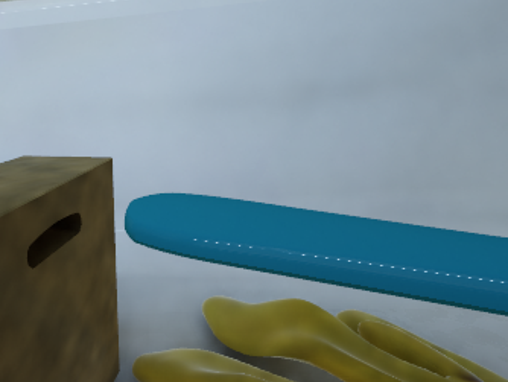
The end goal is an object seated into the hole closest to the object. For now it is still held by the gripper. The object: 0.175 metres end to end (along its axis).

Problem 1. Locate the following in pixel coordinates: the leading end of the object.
(132, 209)

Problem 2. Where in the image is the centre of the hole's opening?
(57, 235)

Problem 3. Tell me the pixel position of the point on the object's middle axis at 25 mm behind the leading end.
(263, 229)

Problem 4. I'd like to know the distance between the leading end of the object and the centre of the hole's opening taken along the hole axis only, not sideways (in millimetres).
17.1

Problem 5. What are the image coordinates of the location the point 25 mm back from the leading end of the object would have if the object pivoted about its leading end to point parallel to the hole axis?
(265, 222)

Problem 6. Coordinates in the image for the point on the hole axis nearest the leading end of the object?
(126, 245)

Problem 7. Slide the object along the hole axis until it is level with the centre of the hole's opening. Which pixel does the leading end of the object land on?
(62, 203)

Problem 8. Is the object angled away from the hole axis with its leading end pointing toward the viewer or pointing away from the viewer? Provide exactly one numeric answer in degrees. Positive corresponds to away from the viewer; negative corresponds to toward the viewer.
8

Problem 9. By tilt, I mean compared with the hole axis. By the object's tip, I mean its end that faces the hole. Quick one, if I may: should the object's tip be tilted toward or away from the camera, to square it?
Toward

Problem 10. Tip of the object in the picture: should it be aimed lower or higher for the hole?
lower

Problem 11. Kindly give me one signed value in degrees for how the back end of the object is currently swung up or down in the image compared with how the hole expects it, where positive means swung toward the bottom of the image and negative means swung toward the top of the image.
+3°

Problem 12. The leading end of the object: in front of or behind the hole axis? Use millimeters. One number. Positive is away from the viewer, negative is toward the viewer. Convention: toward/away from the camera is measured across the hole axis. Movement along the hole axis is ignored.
0.7
